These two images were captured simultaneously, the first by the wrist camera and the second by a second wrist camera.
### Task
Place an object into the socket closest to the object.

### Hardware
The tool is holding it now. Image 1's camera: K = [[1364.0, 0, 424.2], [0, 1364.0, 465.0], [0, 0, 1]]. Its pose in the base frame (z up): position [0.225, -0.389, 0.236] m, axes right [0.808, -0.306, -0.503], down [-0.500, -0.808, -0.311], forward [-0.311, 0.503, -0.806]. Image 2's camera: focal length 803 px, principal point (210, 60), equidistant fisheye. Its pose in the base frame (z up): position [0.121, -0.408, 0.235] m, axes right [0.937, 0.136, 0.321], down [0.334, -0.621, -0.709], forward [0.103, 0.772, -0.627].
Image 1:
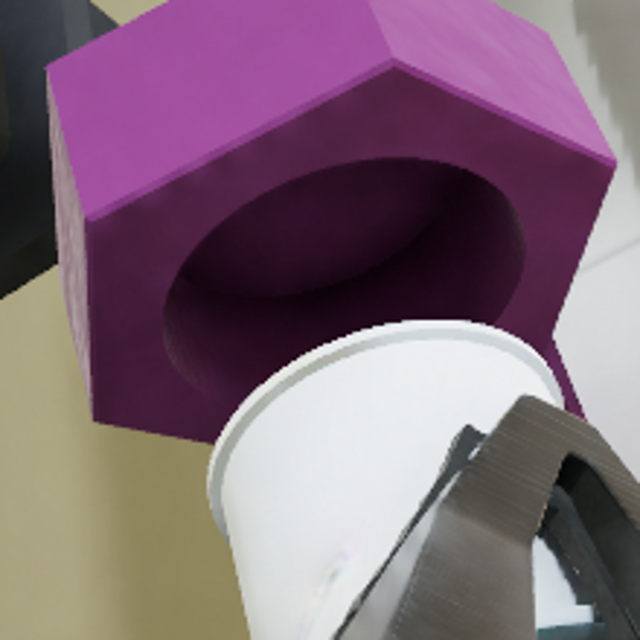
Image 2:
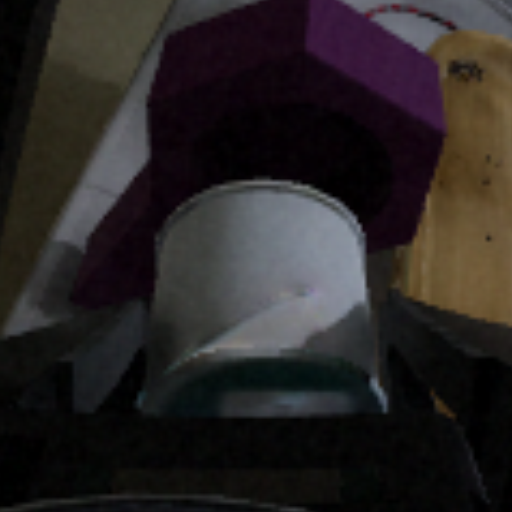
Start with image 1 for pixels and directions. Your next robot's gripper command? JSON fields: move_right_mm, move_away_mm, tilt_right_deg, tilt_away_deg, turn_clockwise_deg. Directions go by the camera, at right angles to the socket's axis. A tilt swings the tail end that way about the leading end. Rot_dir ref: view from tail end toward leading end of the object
{"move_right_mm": 2.4, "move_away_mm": -5.0, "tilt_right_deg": -1, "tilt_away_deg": 8, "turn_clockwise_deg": 0}
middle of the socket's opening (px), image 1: (349, 299)
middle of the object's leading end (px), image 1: (388, 455)
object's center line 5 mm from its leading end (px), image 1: (398, 482)
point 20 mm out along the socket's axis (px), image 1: (391, 412)
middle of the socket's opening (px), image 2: (289, 180)
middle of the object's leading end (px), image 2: (260, 256)
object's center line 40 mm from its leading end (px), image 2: (260, 401)
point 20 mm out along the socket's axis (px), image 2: (283, 242)
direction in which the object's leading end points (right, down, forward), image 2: [0.04, -0.55, 0.83]
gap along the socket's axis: 23 mm
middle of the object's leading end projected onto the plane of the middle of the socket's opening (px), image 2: (268, 184)
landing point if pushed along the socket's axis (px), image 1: (340, 325)
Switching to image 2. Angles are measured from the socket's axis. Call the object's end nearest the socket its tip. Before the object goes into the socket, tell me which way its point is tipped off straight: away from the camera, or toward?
Away
